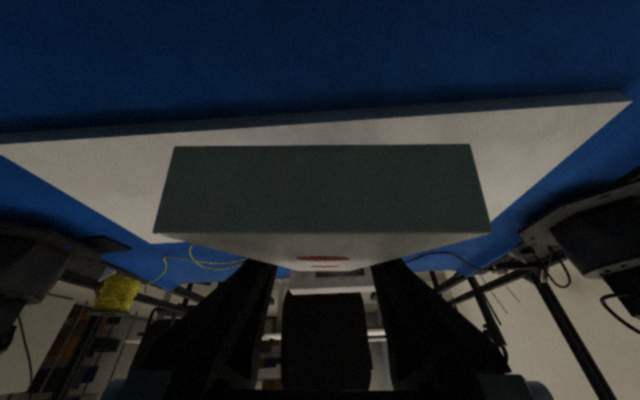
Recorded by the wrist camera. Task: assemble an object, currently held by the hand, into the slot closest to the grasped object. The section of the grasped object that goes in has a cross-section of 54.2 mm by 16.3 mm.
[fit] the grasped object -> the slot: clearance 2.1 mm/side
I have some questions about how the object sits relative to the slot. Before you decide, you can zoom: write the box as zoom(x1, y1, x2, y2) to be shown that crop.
zoom(190, 100, 450, 360)
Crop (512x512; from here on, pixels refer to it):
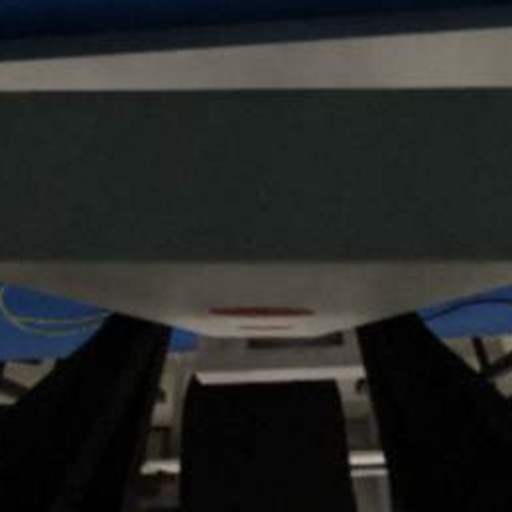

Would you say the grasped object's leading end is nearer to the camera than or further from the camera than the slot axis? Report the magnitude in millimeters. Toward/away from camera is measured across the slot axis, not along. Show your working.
Leading end at [264, 321], slot at [293, 330]
Gap along the axis ≈ 26.5 mm
Pushed straight in, it lands at [265, 336]
Its miss has a component of 7.5 px nearer to the camera
Scale that way ≈ 1.64 px/mm
Offset = 7.5 / 1.64 = 4.6 mm
Answer: 4.6 mm nearer

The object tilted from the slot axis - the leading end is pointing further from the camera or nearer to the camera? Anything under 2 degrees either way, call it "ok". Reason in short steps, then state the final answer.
If it were straight, the object would be seen about 19° from end-on
It's seen about 3° from end-on
Its back end leans 19 - 3 = 16° nearer to the camera, so its leading end points further from the camera
Answer: further

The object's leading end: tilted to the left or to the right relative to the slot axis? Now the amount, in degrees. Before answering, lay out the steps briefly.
Leading end at [264, 321]
50 mm back along its center line: [263, 315]
If it were straight, that would be at [261, 285]
The difference has a component of 3.2 px to the right
At about 2.2 px/mm, that's 3.2 / 2.2 = 1.5 mm
Its back end leans asin(1.5 / 50) = 2° that way, so its leading end points to the left
Answer: 2 degrees left
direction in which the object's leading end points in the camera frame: [0.02, 0.33, 0.94]
